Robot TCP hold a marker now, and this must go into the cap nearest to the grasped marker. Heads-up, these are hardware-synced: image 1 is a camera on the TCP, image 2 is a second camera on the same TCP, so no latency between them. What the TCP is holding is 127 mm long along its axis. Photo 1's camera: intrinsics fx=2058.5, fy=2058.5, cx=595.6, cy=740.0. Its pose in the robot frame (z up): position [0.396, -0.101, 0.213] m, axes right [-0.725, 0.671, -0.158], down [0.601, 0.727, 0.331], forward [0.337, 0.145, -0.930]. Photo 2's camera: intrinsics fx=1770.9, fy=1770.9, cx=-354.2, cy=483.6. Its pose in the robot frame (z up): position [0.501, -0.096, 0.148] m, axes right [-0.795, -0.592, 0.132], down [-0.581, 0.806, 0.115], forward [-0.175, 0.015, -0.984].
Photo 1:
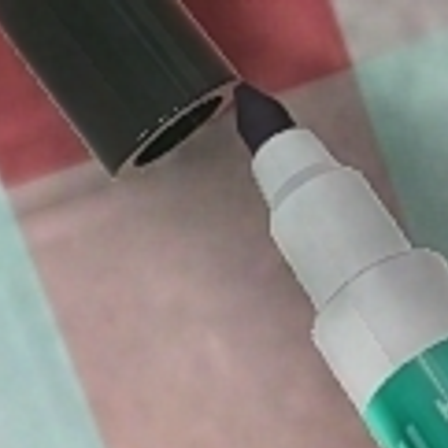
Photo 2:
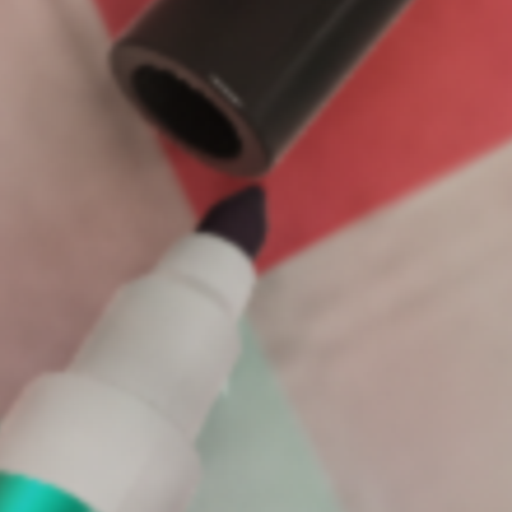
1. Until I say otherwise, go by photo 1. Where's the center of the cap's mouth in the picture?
[178, 131]

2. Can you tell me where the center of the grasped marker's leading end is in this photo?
[239, 86]

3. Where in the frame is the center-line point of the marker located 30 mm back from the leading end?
[397, 328]

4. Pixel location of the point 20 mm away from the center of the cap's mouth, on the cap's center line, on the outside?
[304, 295]

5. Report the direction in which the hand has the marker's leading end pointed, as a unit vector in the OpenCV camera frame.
[-0.53, -0.83, 0.18]

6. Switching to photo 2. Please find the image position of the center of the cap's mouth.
[185, 112]

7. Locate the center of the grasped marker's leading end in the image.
[257, 189]

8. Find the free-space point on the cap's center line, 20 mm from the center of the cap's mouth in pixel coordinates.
[22, 297]

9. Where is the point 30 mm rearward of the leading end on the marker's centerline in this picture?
[89, 472]

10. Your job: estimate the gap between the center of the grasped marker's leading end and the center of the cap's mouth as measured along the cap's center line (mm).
0.9 mm

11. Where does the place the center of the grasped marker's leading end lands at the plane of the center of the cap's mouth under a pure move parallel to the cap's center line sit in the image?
[265, 181]

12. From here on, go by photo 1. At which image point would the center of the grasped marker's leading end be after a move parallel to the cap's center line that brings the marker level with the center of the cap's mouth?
[233, 78]

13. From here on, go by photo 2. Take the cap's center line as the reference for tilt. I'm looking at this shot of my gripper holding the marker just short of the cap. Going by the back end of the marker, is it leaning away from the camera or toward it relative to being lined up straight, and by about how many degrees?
Toward the camera, 20°

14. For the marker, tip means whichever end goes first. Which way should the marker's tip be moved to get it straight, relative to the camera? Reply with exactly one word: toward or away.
toward

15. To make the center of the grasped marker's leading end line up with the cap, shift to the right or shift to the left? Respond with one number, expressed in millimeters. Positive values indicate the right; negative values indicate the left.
-8.4

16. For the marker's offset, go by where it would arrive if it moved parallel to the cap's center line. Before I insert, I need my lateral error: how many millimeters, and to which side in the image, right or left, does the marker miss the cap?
8.4 mm, right

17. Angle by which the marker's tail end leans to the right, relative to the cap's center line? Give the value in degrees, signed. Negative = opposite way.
+8

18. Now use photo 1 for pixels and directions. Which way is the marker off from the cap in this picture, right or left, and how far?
Right, 7.4 mm

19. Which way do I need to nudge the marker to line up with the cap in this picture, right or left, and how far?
Left, 7.4 mm

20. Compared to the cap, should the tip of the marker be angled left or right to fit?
Left.
